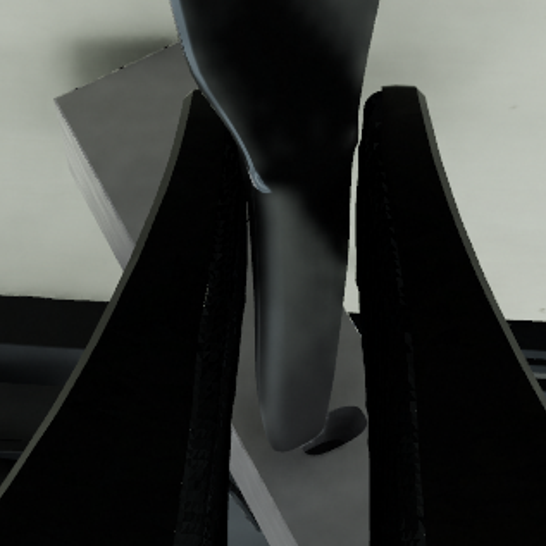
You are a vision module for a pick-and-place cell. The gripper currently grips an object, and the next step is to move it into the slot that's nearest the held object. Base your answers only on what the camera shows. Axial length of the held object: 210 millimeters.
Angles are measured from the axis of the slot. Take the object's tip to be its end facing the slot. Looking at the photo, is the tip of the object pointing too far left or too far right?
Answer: It's pointing too far right.
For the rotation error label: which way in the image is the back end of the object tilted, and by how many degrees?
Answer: Left, 4°
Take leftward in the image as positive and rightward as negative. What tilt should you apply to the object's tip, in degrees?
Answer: 4°
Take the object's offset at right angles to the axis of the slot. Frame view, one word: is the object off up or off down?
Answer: down
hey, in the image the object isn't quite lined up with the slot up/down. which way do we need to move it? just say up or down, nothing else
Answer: up
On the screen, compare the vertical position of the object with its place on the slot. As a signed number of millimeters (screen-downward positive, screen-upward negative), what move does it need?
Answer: -1.8 mm
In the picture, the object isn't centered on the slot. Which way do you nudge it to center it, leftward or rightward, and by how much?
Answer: Rightward, 6.6 mm
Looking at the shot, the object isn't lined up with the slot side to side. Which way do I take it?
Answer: Right
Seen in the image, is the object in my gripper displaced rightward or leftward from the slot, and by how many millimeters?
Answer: Leftward, 6.6 mm
